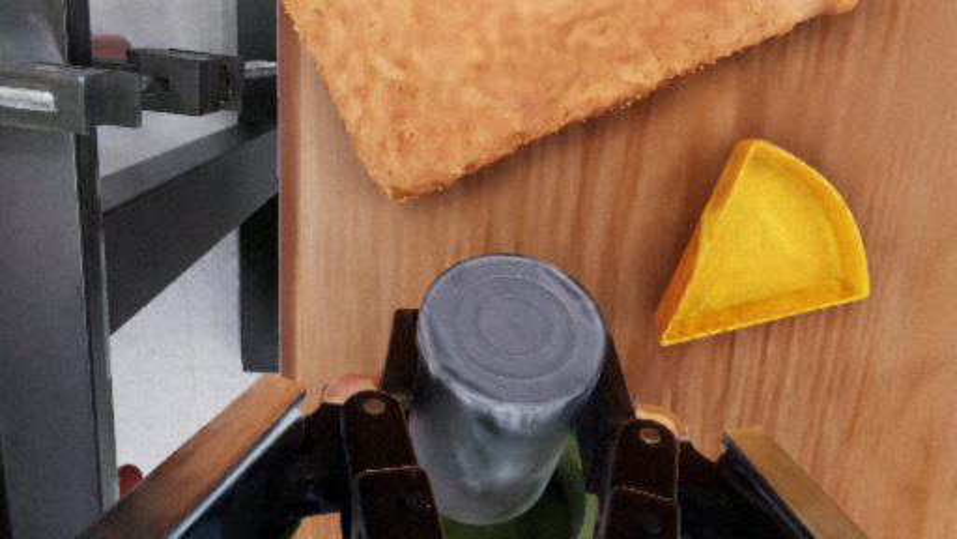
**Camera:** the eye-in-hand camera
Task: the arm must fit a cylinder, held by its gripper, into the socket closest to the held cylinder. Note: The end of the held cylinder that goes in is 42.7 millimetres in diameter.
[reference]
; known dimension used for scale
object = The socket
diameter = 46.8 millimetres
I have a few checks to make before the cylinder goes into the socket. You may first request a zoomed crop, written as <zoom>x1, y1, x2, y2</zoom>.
<zoom>250, 179, 610, 539</zoom>
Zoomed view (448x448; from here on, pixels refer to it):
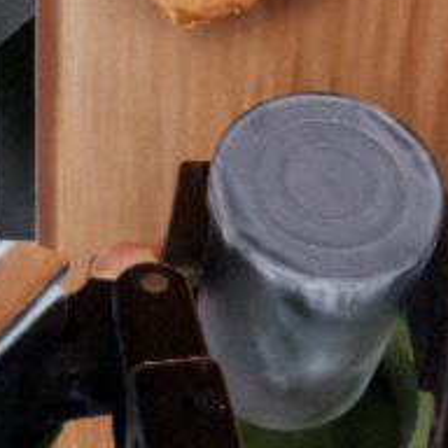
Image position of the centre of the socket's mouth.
[317, 386]
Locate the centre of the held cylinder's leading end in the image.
[284, 339]
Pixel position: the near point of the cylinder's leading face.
[253, 424]
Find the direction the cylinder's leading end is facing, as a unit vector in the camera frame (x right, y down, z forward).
[-0.13, 0.64, 0.75]
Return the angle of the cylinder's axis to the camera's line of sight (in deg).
28
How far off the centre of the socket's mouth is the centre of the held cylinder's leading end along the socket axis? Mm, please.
4.4 mm
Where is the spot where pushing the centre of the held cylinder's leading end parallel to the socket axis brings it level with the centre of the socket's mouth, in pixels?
[281, 347]
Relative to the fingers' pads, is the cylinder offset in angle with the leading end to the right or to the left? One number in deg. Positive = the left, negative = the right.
1
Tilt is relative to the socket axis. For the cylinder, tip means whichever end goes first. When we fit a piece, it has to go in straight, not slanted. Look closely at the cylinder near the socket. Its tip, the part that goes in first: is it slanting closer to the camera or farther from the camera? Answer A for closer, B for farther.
A
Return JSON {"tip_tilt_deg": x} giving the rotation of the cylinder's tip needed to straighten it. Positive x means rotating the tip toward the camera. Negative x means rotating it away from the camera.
{"tip_tilt_deg": -2}
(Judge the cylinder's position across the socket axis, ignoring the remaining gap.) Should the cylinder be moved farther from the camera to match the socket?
No
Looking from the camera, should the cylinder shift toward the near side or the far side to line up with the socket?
Near side
